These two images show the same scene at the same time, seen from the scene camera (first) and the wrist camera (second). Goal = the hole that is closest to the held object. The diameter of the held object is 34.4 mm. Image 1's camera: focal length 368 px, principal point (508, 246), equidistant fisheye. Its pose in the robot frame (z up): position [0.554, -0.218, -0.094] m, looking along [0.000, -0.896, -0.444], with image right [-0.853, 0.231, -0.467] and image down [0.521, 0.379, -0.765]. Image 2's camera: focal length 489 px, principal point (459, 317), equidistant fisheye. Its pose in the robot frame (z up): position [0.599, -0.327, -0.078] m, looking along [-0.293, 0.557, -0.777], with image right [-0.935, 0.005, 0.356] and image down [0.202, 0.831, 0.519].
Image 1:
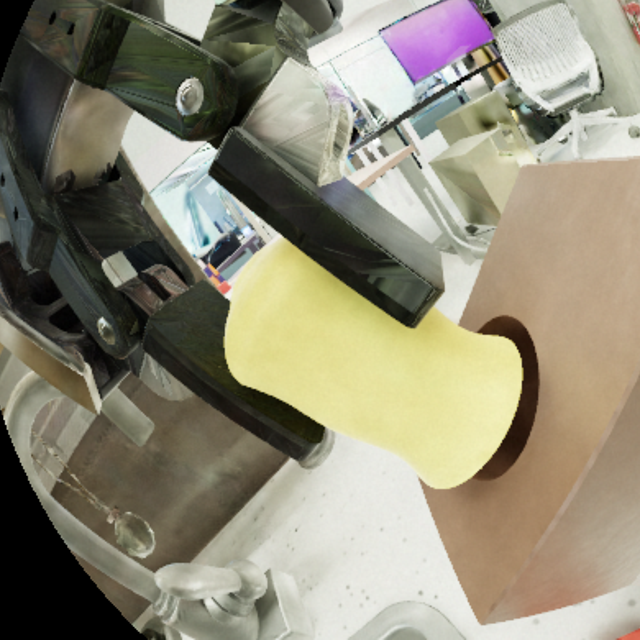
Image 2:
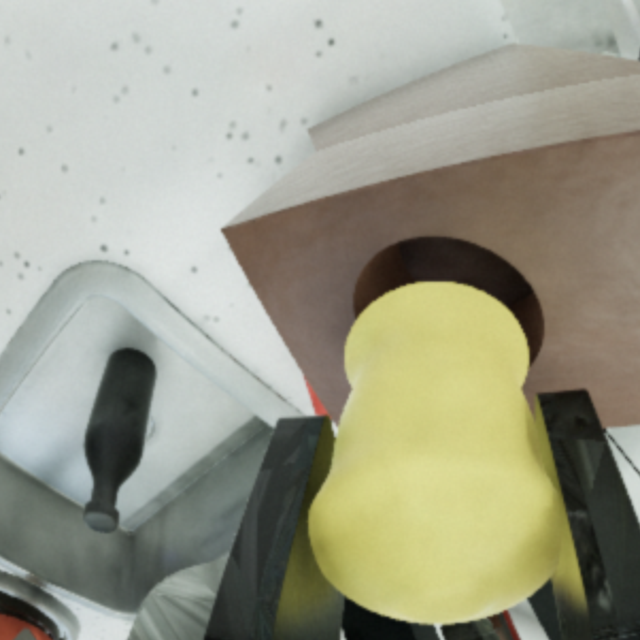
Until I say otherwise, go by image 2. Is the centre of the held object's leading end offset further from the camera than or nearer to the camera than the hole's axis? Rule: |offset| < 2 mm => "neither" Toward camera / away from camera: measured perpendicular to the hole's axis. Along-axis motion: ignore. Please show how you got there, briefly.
Image 2: leading end at (436, 364), hole at (445, 323)
Image 1: leading end at (464, 410), hole at (486, 397)
Let g be the gap along the axis, d the offset away from image 2's camera, and s the offset to the right in image 2
s ≈ 0.9 mm
In image 2 it looks 7.6 mm out along the axis: 0.65 g + 0.76 d - 0.01 s = 7.6
In image 1 it looks 3.9 mm out along the axis: 0.87 g - 0.25 d - 0.42 s = 3.9
Solving: g = 6.3 mm, d = 4.7 mm
Final answer: Further
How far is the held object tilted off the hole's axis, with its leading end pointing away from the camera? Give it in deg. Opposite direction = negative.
+12
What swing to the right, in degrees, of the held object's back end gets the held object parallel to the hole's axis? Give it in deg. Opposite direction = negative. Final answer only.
-11
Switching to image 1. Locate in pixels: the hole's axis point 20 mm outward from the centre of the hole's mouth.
(398, 379)
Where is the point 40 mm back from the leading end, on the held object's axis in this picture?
(285, 301)
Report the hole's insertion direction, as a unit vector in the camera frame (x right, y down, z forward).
[0.83, 0.34, 0.44]
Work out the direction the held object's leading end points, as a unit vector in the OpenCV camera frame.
[0.73, 0.59, 0.35]
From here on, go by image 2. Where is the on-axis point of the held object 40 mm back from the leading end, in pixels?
(438, 546)
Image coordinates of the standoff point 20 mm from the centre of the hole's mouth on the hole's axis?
(418, 400)
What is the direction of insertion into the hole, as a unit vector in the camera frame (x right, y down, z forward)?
[0.20, -0.60, 0.77]
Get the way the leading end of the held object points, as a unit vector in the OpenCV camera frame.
[-0.04, -0.49, 0.87]
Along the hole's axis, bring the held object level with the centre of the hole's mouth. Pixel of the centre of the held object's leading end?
(444, 342)
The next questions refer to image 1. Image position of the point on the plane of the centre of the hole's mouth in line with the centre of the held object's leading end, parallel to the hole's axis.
(490, 414)
